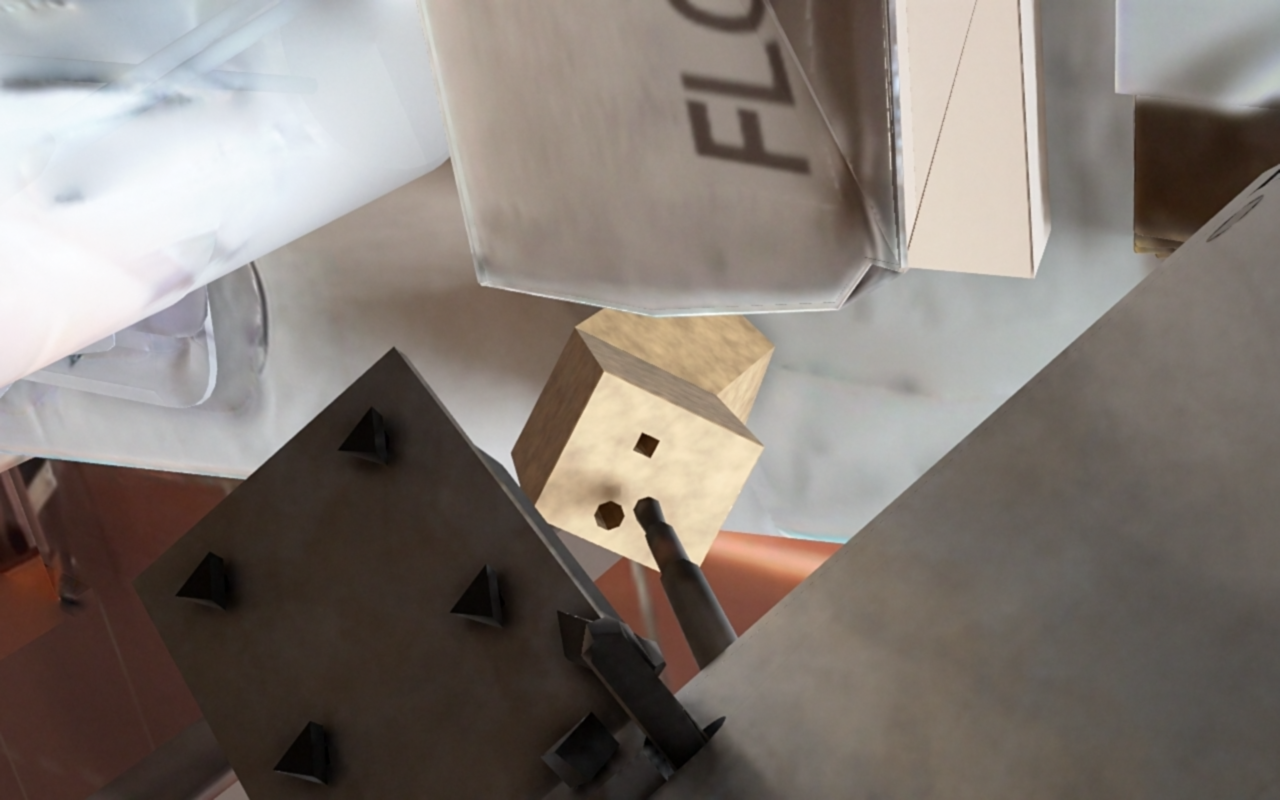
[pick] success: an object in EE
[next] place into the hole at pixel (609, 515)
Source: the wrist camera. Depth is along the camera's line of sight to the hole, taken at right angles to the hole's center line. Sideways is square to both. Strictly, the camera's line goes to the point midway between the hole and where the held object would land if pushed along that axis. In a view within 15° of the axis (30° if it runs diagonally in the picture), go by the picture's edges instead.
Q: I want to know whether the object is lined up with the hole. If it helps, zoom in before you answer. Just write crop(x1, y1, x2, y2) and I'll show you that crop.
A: crop(590, 450, 720, 580)
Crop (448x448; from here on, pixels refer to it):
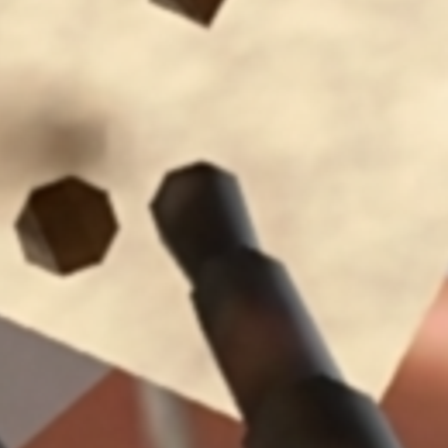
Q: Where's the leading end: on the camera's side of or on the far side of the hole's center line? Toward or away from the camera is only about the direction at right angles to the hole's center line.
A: camera's side
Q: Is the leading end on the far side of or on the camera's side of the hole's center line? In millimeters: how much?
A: camera's side, 2.0 mm
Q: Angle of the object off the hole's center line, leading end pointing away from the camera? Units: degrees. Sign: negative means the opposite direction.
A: 2
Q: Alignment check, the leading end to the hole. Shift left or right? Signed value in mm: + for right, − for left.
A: -8.8
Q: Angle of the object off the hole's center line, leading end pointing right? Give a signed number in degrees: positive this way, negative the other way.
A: 1
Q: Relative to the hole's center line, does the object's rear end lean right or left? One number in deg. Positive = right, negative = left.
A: -1
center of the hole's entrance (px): (66, 226)
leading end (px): (195, 203)
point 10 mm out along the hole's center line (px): (88, 273)
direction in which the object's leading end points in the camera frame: [-0.15, -0.23, 0.96]
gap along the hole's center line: 12.6 mm
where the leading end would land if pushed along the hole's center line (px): (164, 146)
